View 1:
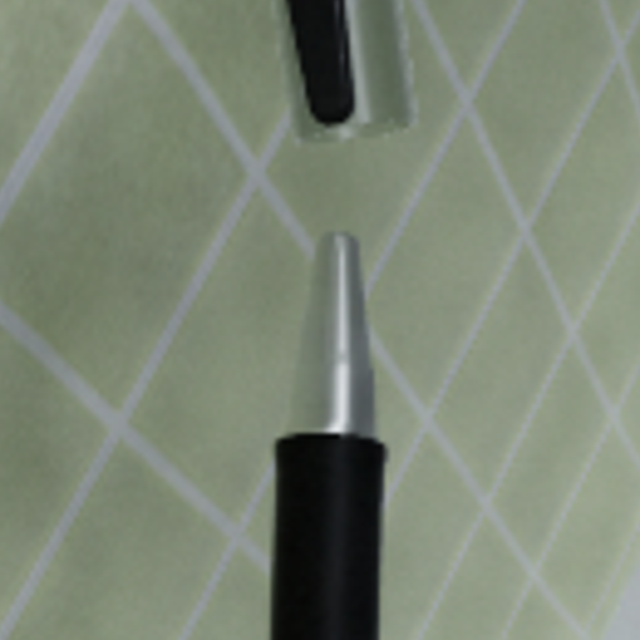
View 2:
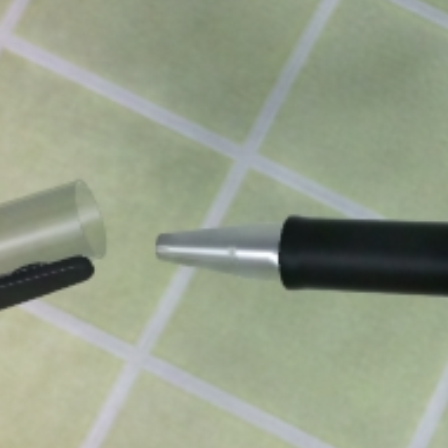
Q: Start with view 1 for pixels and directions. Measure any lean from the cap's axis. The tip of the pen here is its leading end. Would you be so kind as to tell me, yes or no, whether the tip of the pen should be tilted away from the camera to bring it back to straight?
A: No
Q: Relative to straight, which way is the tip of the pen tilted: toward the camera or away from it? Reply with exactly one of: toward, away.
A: away
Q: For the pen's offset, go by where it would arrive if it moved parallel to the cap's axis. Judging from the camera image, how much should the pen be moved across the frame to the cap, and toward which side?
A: 2.5 mm toward the right
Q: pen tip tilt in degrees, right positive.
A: 10.2
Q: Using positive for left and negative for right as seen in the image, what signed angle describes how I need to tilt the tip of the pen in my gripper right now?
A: 10.2°
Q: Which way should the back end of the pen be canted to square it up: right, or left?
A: It should be canted right.
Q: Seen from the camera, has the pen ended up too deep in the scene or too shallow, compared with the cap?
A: Too shallow
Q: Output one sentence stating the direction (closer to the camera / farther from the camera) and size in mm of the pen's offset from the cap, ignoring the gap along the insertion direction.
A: The pen is 5.7 mm closer to the camera.
